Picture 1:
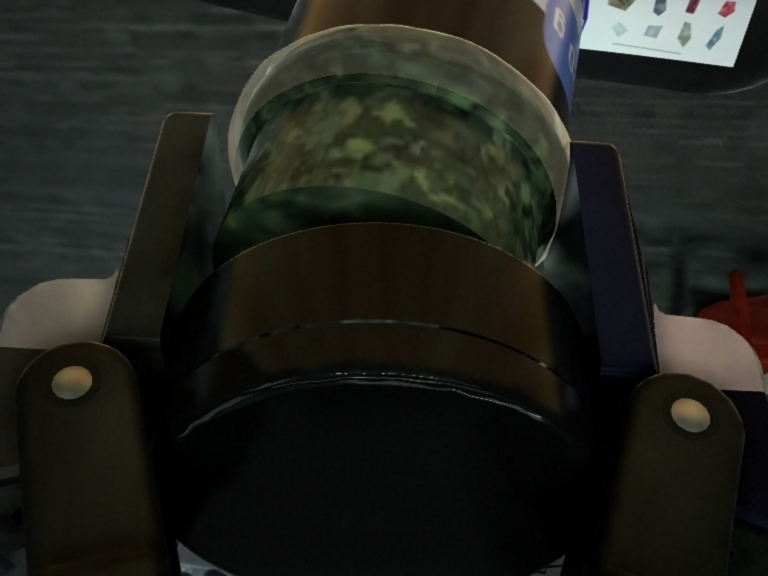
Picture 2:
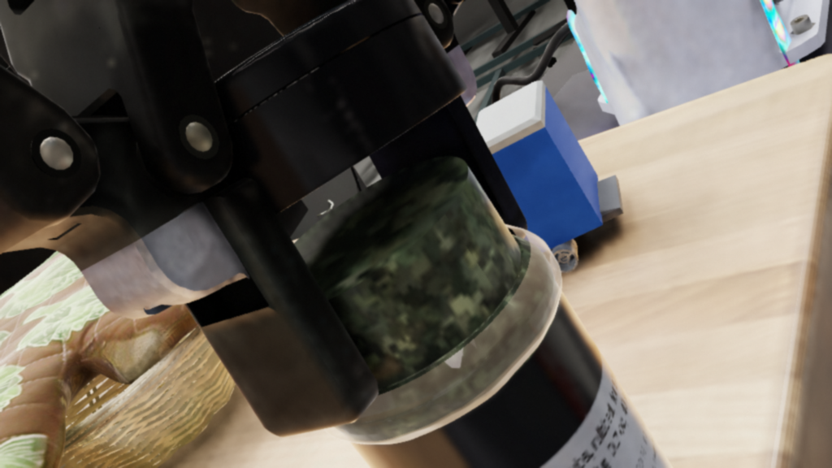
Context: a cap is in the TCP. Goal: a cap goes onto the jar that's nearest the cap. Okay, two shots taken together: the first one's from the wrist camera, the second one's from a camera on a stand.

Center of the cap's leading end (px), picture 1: [378, 368]
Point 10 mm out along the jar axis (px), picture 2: [326, 182]
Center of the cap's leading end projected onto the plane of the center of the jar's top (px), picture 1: [394, 304]
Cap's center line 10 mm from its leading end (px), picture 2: [305, 118]
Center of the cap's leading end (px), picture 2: [339, 170]
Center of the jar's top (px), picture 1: [367, 297]
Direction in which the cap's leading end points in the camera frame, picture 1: [0.02, -0.74, 0.68]
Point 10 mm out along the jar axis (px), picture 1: [349, 362]
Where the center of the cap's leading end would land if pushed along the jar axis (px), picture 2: [371, 217]
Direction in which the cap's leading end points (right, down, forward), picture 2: [0.53, 0.84, 0.13]
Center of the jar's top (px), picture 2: [360, 230]
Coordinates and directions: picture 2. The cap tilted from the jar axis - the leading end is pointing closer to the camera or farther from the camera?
Closer
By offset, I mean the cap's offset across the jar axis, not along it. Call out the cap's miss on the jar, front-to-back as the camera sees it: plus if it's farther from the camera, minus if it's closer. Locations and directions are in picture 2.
+2.3 mm
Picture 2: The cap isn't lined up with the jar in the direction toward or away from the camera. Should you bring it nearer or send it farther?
Nearer
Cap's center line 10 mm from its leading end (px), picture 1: [376, 436]
